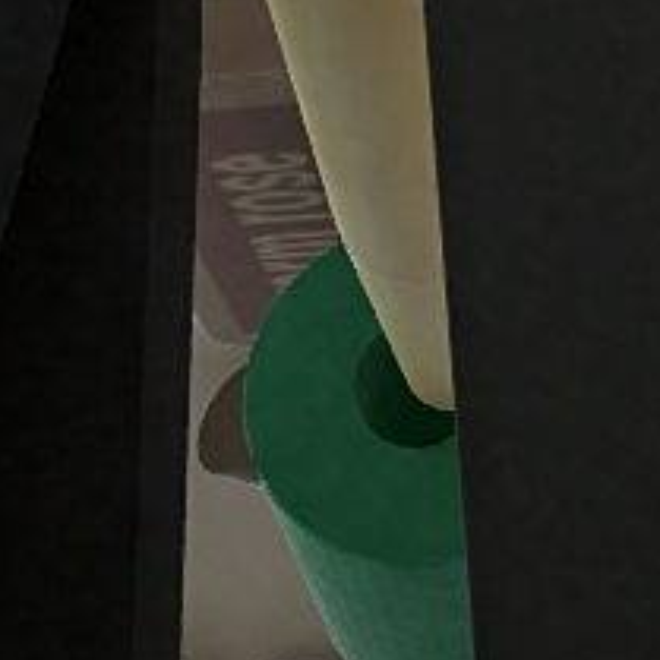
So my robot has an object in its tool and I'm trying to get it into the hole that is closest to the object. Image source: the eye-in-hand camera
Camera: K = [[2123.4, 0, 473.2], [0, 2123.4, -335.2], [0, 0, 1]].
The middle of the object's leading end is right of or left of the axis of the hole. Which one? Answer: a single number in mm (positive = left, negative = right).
-3.1
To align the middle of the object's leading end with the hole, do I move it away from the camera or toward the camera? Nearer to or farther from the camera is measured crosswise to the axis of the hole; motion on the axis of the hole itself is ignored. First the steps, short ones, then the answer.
Leading end at (453, 365), hole at (416, 383)
Gap along the axis ≈ 18.2 mm
Pushed straight in, it lands at (474, 456)
Its miss has a component of 86.0 px toward the camera
Scale that way ≈ 12.15 px/mm
Offset = 86.0 / 12.15 = 7.1 mm
Final answer: Away
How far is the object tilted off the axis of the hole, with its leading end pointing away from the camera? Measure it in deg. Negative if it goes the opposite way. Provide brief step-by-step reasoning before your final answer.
Leading end at (453, 365)
50 mm back along its center line: (377, 70)
If it were straight, that would be at (370, 6)
The difference has a component of 62.2 px toward the camera
At about 15.75 px/mm, that's 62.2 / 15.75 = 3.9 mm
Its back end leans asin(3.9 / 50) = 4° that way, so its leading end points away from the camera
Final answer: 4
